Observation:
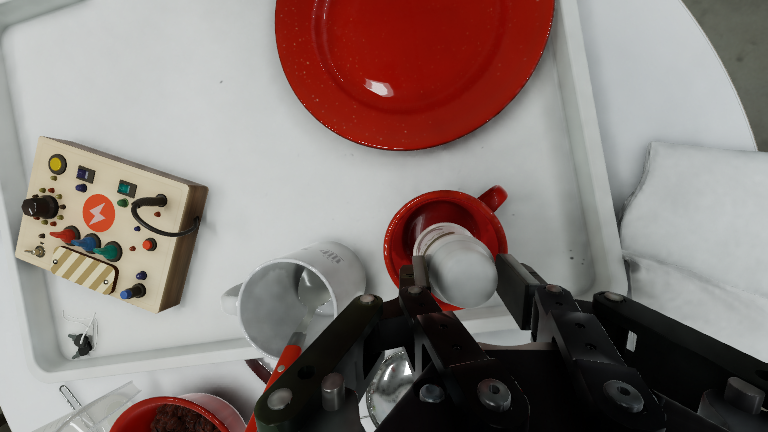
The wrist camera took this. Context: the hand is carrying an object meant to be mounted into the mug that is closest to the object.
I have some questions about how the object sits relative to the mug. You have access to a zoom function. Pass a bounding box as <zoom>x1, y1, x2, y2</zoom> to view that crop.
<zoom>310, 150, 510, 350</zoom>
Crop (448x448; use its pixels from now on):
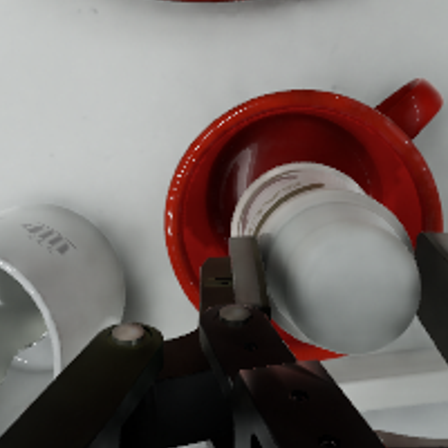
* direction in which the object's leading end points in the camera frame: [0.05, -0.04, 1.00]
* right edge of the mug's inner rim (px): (430, 231)
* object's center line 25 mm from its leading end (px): (317, 250)
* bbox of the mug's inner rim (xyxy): [177, 104, 428, 350]
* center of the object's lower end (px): (303, 234)
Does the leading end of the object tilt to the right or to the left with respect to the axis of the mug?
left
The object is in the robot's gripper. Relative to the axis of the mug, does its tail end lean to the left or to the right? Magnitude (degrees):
6 deg right
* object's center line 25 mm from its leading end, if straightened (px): (308, 249)
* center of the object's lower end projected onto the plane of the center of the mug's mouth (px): (301, 227)
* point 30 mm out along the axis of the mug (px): (304, 244)
